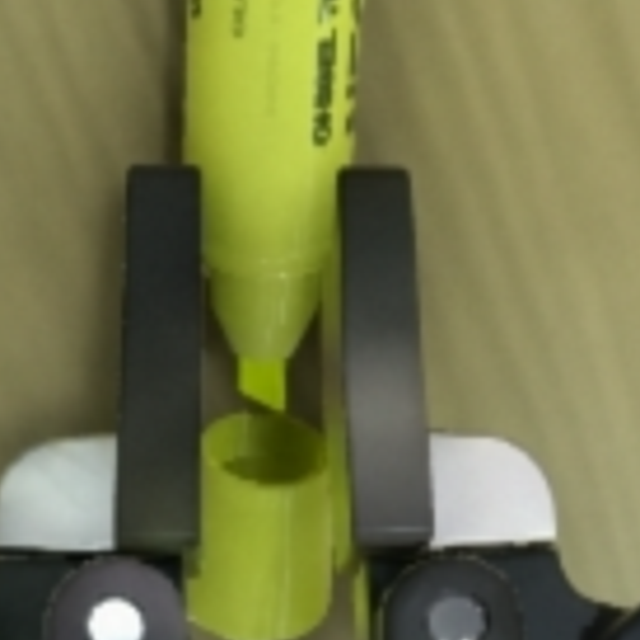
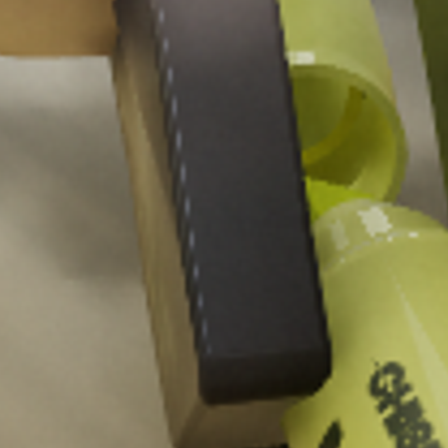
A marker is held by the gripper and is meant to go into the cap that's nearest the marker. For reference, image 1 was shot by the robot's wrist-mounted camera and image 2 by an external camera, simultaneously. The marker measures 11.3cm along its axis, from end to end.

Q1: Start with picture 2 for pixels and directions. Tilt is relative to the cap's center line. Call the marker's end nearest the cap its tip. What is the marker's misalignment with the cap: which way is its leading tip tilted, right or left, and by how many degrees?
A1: Left, 3 degrees

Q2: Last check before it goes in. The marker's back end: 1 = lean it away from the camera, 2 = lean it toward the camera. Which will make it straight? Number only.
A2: 2
